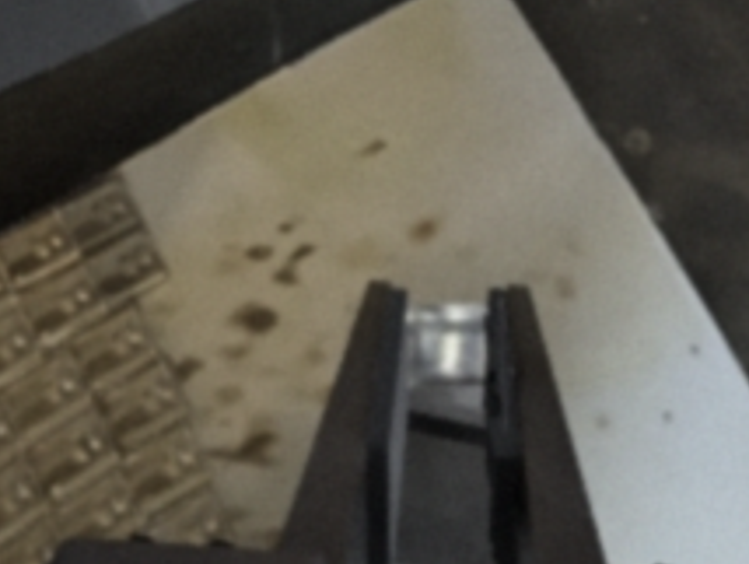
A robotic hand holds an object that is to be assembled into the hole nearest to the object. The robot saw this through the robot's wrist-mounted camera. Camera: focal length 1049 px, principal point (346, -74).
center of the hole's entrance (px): (440, 427)
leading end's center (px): (448, 382)
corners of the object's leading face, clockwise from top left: (400, 376), (492, 373), (497, 387), (403, 390)
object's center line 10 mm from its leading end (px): (448, 325)
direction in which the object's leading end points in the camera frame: [0.01, 1.00, 0.09]
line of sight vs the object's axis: 61°
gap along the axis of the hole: 8.0 mm
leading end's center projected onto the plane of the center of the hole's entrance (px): (440, 426)
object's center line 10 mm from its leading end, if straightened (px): (459, 325)
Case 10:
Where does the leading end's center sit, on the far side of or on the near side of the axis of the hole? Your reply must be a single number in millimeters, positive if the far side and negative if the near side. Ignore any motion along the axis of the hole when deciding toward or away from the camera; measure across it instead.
0.0
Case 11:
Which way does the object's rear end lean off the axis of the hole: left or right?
left
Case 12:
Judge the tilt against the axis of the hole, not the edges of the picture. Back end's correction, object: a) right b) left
a
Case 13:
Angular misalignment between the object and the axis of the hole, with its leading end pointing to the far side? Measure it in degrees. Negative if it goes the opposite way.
2
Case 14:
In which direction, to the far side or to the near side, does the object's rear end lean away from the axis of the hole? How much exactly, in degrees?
near side, 2°
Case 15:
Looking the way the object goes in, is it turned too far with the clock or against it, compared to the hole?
Against it
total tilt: 10°
